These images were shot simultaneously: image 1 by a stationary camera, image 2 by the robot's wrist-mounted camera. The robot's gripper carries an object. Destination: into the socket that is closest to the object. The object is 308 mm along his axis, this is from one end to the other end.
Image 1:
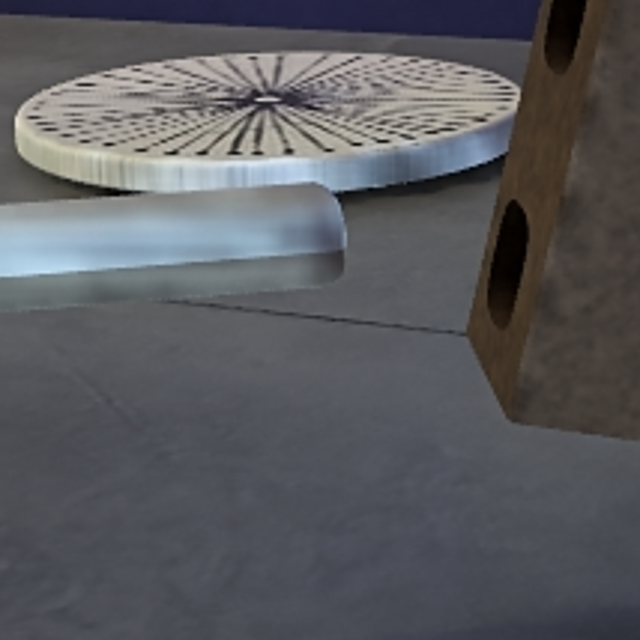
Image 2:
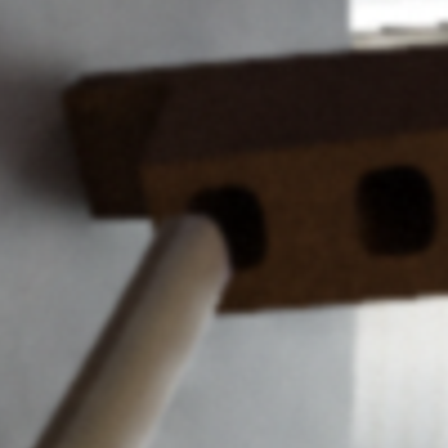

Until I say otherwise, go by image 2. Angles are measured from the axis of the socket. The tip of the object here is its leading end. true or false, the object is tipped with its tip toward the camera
true
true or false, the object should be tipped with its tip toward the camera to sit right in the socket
false
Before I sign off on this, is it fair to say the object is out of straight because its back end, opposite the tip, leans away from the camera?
Yes
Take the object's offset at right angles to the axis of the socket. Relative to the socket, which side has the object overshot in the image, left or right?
Left
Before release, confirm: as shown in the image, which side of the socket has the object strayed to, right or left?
Left
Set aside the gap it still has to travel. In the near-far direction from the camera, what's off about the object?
It's too near the camera.
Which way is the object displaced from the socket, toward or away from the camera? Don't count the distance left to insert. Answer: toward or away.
toward
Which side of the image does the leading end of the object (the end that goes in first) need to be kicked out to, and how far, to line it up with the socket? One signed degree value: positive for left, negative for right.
8°
